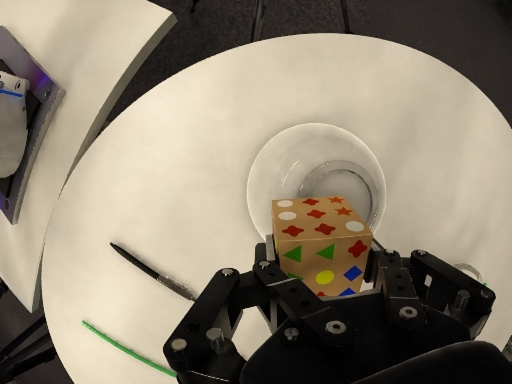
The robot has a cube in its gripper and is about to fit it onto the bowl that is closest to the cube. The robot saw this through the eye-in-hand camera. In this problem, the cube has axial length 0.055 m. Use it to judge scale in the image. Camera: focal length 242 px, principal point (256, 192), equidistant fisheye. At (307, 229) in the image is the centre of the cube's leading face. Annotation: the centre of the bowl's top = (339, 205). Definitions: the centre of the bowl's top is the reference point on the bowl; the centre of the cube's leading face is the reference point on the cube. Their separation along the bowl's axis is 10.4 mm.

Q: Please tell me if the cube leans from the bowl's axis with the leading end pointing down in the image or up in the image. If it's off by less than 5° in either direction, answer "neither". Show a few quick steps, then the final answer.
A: Leading end at (307, 229)
50 mm back along its center line: (322, 272)
If it were straight, that would be at (325, 253)
The difference has a component of 19.7 px down in the image
At about 1.56 px/mm, that's 19.7 / 1.56 = 12.6 mm
Its back end leans asin(12.6 / 50) = 15° that way, so its leading end points up in the image
Answer: up

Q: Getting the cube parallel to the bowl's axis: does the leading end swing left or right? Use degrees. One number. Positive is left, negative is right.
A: 1

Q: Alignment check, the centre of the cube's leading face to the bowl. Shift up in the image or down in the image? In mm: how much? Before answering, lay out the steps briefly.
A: Leading end at (307, 229), bowl at (339, 205)
Gap along the axis ≈ 10.4 mm
Pushed straight on, it lands at (304, 225)
Its miss has a component of 19.1 px down in the image
Scale that way ≈ 1.21 px/mm
Offset = 19.1 / 1.21 = 15.8 mm
Answer: up, 15.8 mm

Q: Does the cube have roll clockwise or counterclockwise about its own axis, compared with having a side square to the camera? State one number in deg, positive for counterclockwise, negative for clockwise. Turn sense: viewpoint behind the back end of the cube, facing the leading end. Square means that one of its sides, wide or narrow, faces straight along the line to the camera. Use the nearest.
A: -19

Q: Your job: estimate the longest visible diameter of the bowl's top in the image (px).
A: 72 px

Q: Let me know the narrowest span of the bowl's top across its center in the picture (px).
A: 64 px

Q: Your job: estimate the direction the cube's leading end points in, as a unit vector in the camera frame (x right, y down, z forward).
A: [0.00, -0.38, 0.93]

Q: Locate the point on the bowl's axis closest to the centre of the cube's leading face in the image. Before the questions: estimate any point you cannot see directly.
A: (343, 208)
